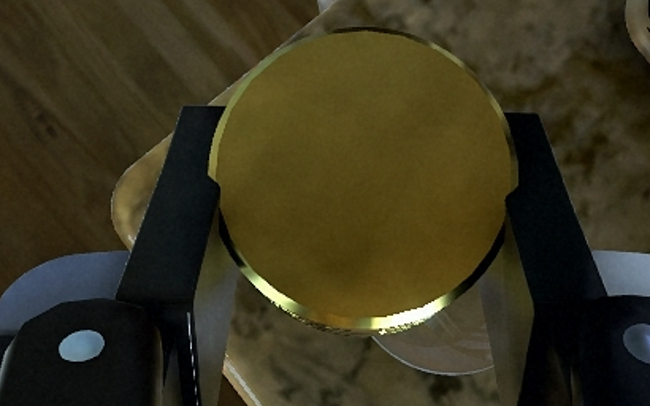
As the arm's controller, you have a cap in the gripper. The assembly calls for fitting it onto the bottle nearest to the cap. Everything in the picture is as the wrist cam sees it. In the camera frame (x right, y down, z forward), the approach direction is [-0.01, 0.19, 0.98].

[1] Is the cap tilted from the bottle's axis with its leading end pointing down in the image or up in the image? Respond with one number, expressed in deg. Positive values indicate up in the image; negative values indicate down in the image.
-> -7
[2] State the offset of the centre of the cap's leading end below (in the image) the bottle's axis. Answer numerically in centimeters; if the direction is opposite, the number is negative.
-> -0.75
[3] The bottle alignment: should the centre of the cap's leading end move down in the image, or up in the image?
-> down
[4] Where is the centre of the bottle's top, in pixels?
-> [496, 262]
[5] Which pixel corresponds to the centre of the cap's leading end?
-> [361, 201]
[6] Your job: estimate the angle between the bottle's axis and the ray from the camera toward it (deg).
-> 9 deg
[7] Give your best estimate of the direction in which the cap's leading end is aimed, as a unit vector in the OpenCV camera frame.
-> [-0.03, 0.31, 0.95]
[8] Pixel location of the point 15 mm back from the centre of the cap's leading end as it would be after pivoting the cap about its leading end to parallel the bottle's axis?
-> [360, 190]
